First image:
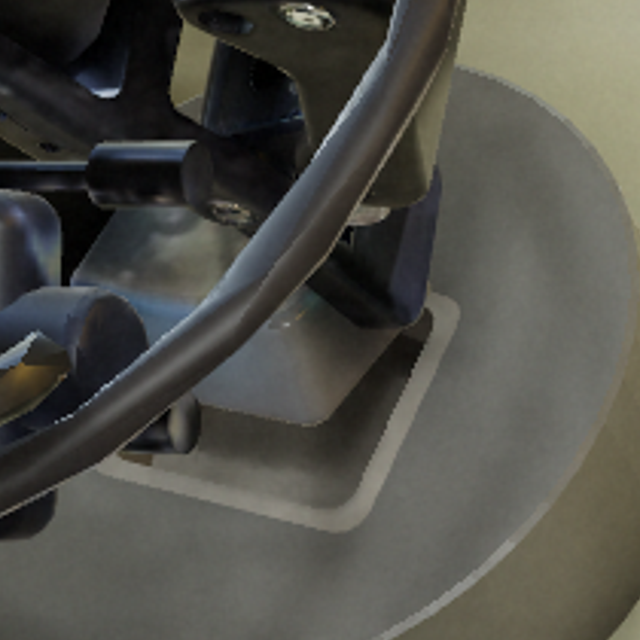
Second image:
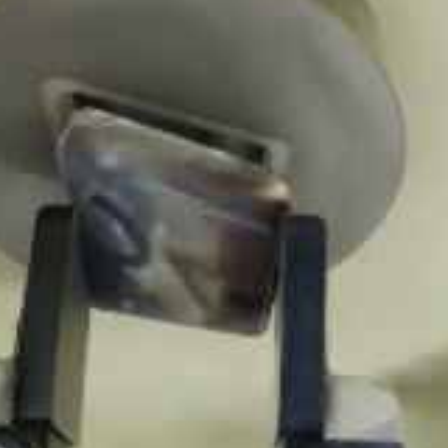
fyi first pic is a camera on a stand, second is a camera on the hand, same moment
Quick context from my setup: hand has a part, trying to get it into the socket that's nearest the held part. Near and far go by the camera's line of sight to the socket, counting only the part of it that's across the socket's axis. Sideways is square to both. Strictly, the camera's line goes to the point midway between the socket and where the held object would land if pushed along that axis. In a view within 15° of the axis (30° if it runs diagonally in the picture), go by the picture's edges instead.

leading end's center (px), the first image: (258, 324)
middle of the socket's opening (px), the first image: (262, 363)
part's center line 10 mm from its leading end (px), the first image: (237, 257)
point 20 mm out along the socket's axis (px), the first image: (198, 266)
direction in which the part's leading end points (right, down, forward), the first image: [0.24, 0.78, 0.57]
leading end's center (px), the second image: (173, 205)
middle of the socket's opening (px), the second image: (162, 175)
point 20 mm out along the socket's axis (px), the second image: (153, 254)
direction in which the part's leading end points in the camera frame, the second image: [-0.04, -0.49, 0.87]
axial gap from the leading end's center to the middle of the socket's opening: 8.0 mm
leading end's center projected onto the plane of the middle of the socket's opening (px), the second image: (176, 175)
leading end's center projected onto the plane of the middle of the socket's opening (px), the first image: (283, 363)

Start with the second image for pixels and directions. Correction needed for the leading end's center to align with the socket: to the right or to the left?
left

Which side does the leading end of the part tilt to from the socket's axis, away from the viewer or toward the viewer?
away

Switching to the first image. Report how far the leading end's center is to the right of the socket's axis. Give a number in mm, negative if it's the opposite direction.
+2.2

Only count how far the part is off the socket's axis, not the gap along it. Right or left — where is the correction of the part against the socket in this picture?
Left

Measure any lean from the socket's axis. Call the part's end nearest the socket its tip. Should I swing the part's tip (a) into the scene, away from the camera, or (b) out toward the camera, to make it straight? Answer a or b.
a

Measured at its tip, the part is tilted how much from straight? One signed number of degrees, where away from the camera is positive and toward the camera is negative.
-12°
